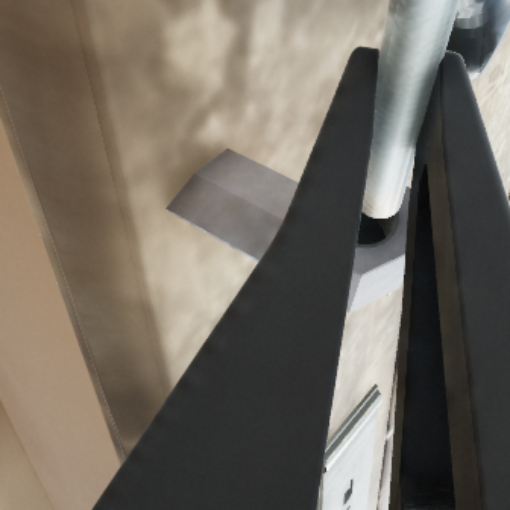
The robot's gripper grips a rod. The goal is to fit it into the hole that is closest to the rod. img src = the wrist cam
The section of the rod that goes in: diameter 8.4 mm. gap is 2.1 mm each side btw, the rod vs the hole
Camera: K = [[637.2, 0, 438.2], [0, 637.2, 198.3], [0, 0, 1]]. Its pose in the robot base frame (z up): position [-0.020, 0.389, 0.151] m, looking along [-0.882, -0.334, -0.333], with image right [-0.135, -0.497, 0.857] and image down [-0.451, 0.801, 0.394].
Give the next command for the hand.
Tilt the rod's back end 2° to the right and 3° nearer to the camera, pivoting on its leading end. Shift the rod 1.9 mm to the left and 1.7 mm further from the camera. Then guide it straight in.
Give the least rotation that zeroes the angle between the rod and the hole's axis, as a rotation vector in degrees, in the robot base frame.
[-1, -3, 2]
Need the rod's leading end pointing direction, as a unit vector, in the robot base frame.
[-0.94, 0.24, -0.24]
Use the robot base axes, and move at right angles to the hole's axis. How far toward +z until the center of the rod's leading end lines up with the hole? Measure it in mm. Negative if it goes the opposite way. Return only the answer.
-2.2
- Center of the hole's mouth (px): x=363, y=215
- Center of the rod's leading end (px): x=378, y=201
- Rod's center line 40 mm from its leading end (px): x=415, y=42
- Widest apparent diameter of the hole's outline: 65 px
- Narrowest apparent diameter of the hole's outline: 57 px
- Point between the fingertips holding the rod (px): x=402, y=70
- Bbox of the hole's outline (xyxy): [331, 186, 395, 244]
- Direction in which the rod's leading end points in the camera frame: [-0.20, 0.52, 0.83]
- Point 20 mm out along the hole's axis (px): x=378, y=163
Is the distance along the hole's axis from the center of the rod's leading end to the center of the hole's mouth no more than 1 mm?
No
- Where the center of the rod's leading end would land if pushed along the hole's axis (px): x=370, y=225
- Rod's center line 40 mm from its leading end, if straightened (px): x=422, y=57
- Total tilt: 4°
